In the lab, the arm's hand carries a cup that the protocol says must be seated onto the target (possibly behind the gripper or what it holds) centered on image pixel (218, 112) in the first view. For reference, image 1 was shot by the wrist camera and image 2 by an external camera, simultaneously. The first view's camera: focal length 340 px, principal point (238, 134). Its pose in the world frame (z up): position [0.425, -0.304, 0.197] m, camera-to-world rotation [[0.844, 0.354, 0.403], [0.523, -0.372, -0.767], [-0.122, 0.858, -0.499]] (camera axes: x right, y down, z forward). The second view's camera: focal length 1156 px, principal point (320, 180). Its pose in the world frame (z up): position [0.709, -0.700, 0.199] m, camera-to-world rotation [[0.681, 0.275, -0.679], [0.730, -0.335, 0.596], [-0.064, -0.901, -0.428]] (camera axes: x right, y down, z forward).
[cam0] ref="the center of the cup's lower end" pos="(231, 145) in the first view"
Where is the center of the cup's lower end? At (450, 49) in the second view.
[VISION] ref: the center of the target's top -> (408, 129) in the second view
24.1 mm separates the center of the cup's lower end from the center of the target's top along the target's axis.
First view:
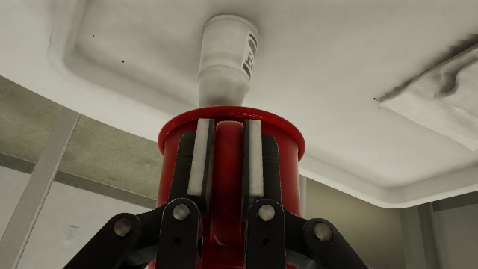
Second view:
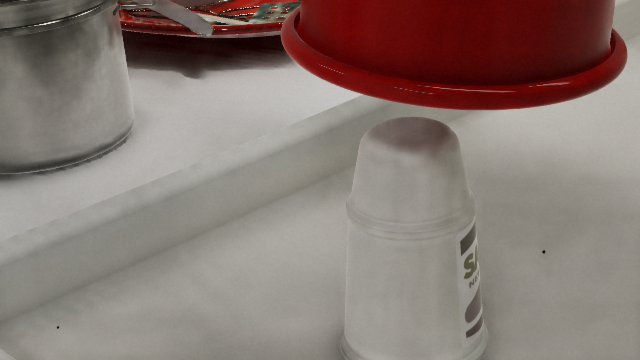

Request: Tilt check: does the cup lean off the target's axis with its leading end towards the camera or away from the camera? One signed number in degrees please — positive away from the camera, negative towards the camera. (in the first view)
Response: +1.6
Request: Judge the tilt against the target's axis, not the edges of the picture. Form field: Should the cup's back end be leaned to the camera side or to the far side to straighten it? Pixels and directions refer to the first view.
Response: The back end should be leaned 1.6° to the far side.
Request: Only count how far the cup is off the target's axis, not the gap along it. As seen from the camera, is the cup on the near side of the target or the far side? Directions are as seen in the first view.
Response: near
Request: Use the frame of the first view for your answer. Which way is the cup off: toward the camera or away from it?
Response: Toward the camera, 1.5 mm.
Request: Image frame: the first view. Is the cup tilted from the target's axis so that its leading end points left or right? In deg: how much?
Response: 5.2 degrees left
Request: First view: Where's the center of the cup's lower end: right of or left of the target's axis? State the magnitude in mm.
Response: 12.2 mm right
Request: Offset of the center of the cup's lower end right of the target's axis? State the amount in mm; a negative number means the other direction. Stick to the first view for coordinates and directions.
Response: +12.2
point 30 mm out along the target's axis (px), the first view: (211, 151)
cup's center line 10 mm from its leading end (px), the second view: (453, 13)
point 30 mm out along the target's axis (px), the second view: (405, 27)
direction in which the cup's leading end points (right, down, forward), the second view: [-0.03, 0.90, 0.44]
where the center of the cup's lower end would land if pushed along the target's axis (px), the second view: (452, 131)
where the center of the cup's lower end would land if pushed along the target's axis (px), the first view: (236, 114)
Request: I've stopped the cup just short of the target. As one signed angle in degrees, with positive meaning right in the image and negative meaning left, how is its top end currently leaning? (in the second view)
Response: 5.5°
